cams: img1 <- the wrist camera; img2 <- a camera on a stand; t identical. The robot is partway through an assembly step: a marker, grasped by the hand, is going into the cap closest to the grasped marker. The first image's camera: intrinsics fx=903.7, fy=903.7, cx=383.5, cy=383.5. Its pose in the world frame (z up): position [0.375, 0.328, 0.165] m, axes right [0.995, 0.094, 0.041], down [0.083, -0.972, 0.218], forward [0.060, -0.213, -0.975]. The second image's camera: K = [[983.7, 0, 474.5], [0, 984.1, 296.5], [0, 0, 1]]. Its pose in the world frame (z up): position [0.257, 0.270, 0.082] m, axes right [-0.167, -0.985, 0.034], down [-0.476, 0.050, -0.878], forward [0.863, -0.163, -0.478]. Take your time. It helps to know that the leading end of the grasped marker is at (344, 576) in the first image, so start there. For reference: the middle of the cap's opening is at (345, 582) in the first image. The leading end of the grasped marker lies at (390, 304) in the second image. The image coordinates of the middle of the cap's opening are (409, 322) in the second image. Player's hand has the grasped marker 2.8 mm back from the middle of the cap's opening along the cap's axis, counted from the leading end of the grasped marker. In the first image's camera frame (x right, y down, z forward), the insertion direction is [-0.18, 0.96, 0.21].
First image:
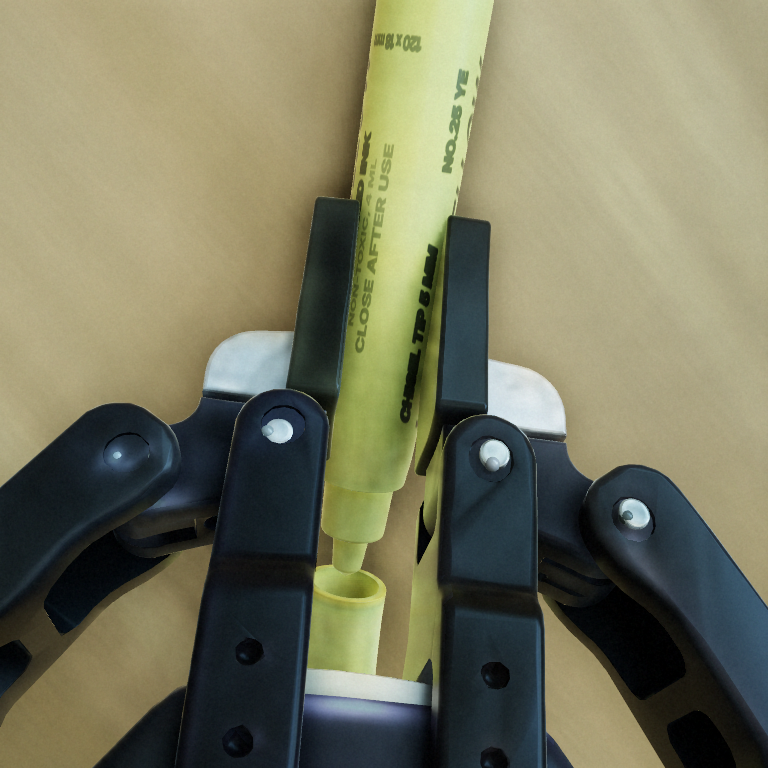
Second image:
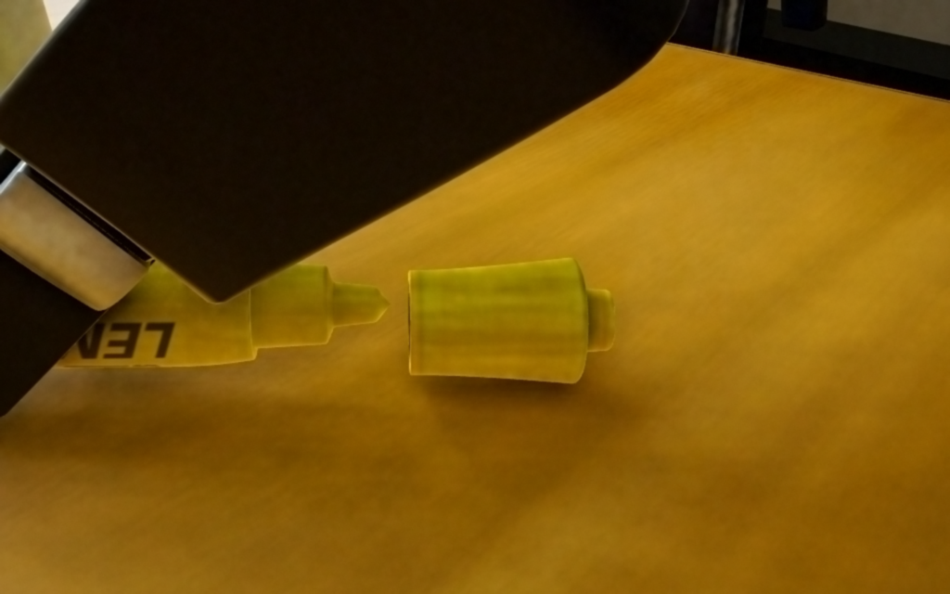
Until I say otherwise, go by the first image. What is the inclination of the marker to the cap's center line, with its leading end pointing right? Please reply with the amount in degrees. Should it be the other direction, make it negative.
+1
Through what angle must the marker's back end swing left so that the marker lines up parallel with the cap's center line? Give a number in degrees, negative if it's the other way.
-1
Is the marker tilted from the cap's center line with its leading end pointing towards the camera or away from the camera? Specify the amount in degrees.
away, 1°
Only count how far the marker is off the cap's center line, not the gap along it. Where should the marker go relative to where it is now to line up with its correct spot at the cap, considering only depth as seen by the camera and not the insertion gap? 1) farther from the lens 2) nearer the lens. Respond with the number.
1
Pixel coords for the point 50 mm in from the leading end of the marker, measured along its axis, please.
(387, 304)
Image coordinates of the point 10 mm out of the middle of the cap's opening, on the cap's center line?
(355, 532)
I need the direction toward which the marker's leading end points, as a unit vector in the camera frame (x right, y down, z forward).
[-0.15, 0.96, 0.23]
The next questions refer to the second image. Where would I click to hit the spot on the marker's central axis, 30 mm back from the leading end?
(175, 304)
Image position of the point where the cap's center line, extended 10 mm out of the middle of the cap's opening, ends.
(340, 323)
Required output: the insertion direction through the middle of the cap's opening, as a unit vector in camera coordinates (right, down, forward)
[1.00, -0.01, 0.09]
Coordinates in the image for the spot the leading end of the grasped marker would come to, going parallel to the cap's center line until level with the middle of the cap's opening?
(409, 304)
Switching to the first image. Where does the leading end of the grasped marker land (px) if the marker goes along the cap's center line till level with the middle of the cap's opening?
(342, 590)
